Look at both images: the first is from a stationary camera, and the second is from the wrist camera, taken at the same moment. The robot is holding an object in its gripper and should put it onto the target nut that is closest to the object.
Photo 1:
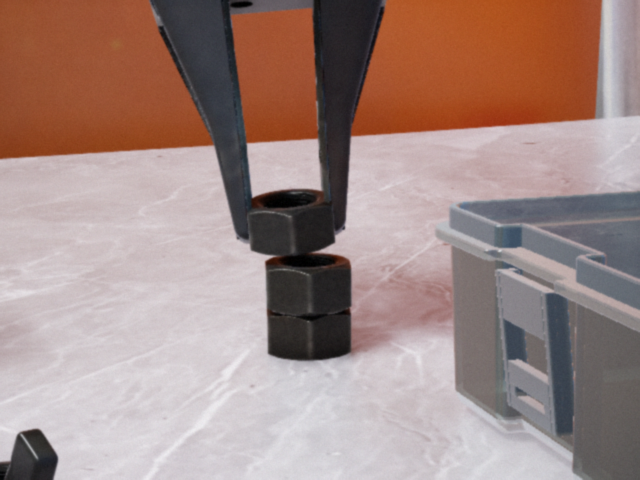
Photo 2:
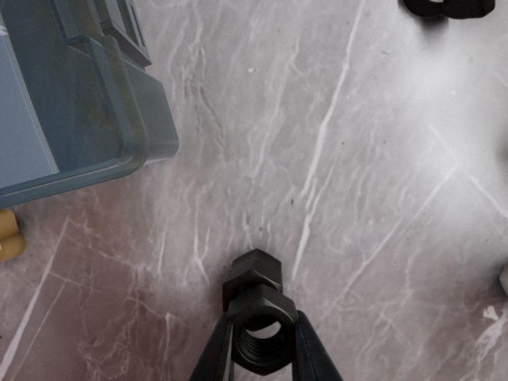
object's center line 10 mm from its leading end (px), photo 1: (289, 209)
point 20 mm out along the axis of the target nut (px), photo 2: (246, 338)
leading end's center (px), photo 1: (292, 244)
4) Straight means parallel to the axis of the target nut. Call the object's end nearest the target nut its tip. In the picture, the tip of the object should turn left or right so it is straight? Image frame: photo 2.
right
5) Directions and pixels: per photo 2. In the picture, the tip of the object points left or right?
left
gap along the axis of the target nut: 4 mm
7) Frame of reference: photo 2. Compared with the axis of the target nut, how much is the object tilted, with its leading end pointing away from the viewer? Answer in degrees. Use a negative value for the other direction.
6
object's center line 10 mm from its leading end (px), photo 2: (262, 333)
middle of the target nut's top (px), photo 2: (252, 302)
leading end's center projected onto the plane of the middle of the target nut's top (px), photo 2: (262, 311)
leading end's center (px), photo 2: (262, 317)
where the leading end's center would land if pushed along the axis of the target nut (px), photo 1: (292, 258)
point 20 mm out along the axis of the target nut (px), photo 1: (306, 189)
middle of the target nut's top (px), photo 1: (307, 260)
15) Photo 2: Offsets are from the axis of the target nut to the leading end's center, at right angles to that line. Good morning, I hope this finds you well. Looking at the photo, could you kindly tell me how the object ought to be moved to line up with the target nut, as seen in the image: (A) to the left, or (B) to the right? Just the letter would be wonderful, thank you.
A
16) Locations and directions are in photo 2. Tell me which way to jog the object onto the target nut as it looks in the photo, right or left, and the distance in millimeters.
Left, 4 millimeters
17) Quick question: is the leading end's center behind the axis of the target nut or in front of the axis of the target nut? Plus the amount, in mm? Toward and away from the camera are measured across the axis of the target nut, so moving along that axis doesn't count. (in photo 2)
3 mm behind
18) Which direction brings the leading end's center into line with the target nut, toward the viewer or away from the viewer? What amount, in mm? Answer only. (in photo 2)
3 mm toward
